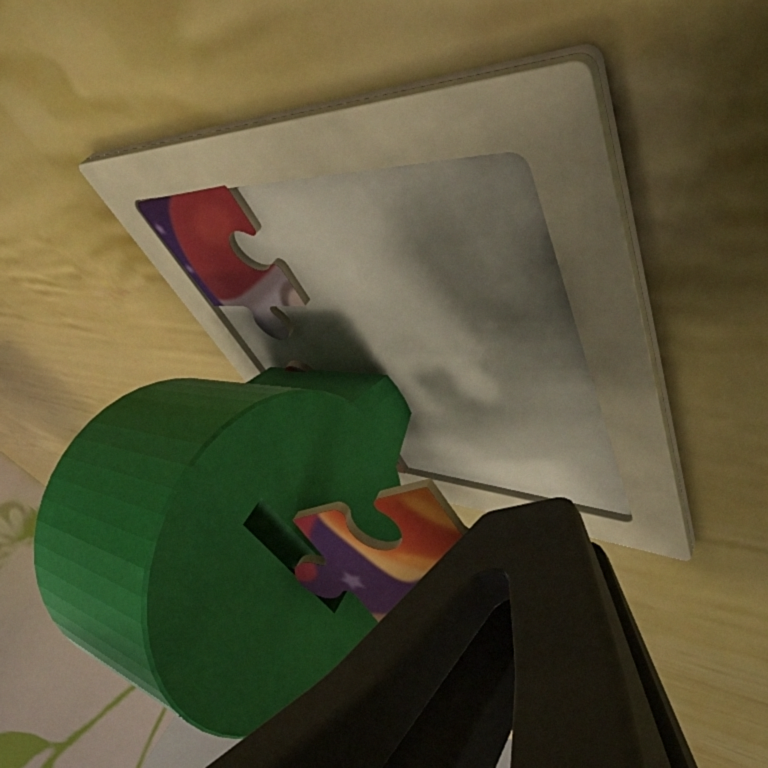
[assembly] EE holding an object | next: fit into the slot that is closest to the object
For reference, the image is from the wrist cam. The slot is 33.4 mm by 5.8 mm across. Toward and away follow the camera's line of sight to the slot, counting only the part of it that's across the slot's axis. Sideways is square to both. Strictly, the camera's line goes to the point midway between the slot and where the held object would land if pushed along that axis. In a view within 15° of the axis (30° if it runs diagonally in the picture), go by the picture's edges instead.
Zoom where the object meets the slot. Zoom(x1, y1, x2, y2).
zoom(140, 350, 490, 700)
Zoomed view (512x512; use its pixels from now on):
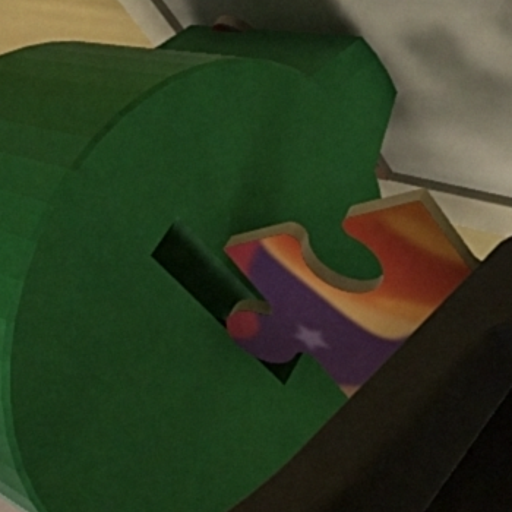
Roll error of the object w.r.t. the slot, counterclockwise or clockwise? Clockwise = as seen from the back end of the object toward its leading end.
clockwise
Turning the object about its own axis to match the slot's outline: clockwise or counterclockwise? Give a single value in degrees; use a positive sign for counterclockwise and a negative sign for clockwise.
11
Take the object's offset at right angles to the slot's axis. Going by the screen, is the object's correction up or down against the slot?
The correction is up on the screen.
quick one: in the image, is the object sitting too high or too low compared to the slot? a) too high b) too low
b
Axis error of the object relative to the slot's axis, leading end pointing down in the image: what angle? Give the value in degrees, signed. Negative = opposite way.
19
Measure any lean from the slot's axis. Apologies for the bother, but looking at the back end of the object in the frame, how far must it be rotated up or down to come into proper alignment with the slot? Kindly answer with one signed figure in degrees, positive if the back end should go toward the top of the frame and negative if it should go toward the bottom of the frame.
-19°
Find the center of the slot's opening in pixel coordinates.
(234, 306)
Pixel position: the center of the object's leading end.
(237, 335)
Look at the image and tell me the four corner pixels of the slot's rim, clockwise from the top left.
(177, 215), (305, 349), (284, 385), (150, 255)
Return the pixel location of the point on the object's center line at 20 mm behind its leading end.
(354, 316)
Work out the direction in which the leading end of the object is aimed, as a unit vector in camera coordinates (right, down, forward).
[-0.76, 0.29, 0.58]
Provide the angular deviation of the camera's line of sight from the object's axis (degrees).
44
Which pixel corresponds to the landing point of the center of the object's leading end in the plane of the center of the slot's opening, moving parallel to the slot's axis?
(230, 332)
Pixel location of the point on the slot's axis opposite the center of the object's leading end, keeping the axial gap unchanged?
(242, 309)
